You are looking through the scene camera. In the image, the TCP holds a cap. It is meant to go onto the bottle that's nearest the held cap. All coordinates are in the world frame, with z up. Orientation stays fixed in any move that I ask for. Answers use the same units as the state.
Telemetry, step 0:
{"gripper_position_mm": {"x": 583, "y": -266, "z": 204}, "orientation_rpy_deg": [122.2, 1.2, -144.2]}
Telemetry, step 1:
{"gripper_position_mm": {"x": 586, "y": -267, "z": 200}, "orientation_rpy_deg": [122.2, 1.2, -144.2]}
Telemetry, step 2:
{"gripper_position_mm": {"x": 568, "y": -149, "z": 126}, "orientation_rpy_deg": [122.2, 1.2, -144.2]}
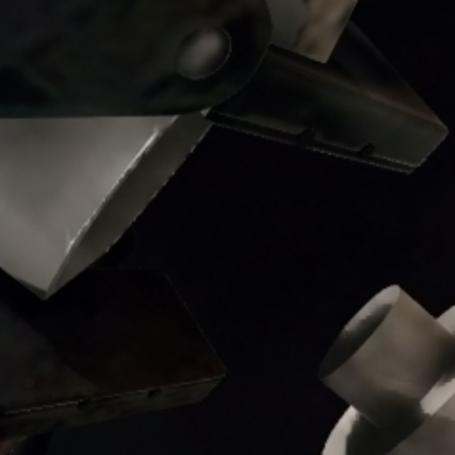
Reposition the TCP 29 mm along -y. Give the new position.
{"x": 568, "y": -178, "z": 126}
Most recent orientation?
[122.2, 1.2, -144.2]
